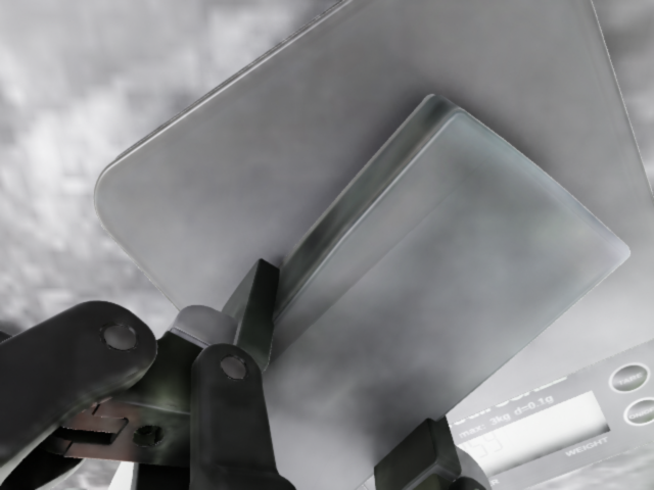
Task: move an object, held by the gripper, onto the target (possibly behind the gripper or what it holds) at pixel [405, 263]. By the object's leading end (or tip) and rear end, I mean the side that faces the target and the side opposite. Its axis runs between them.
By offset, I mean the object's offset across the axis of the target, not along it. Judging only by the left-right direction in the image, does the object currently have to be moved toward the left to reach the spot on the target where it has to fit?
No

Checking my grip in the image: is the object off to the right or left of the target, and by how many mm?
Left, 21.2 mm

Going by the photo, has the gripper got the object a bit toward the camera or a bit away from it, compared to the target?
A bit away from the camera, 12.7 mm.

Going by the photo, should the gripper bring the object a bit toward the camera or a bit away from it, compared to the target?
A bit toward the camera, 12.7 mm.

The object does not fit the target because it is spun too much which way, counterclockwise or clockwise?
counterclockwise

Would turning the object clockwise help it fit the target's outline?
Yes.

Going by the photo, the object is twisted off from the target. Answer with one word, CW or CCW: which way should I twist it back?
CW
